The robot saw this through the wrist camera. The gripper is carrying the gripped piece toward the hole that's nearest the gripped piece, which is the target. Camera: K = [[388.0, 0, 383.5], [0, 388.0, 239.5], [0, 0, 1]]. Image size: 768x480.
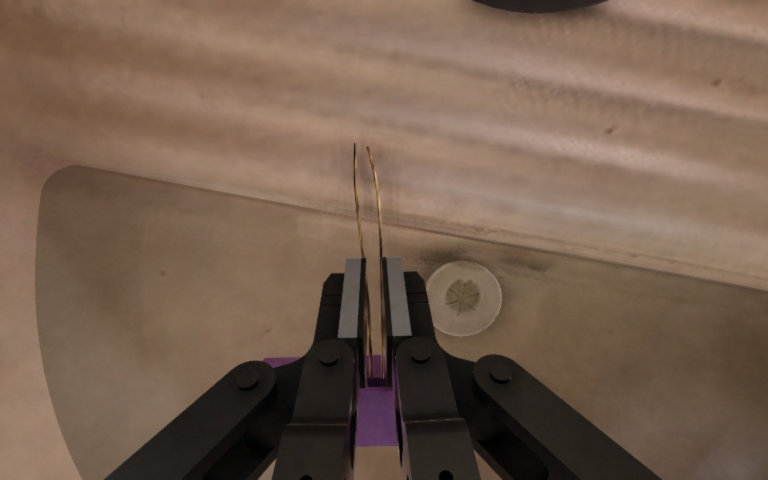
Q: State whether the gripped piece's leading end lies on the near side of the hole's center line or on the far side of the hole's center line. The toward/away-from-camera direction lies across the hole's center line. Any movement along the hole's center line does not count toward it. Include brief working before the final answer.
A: Leading end at (376, 376), hole at (377, 382)
Gap along the axis ≈ 0.9 mm
Pushed straight in, it lands at (376, 378)
Its miss has a component of 3.6 px to the far side
Scale that way ≈ 1.38 px/mm
Offset = 3.6 / 1.38 = 2.6 mm
So: Far side

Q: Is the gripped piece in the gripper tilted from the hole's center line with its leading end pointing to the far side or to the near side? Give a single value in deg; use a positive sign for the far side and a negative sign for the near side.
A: -1

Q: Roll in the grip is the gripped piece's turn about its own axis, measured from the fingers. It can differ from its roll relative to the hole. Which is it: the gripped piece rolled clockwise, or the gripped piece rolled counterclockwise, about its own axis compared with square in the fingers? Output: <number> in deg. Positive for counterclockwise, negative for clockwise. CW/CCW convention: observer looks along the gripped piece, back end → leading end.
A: -3

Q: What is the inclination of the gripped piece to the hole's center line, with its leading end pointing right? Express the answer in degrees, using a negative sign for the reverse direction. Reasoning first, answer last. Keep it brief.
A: Leading end at (376, 376)
50 mm back along its center line: (369, 243)
If it were straight, that would be at (371, 243)
The difference has a component of 2.2 px left
At about 2.83 px/mm, that's 2.2 / 2.83 = 0.8 mm
Its back end leans asin(0.8 / 50) = 1° that way, so its leading end points right
So: +1

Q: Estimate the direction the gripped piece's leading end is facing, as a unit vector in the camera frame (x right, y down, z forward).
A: [0.05, 0.99, 0.13]

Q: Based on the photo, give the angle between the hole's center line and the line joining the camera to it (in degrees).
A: 61

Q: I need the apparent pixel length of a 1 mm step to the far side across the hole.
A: 1.4

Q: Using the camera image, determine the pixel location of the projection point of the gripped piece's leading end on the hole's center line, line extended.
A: (377, 379)
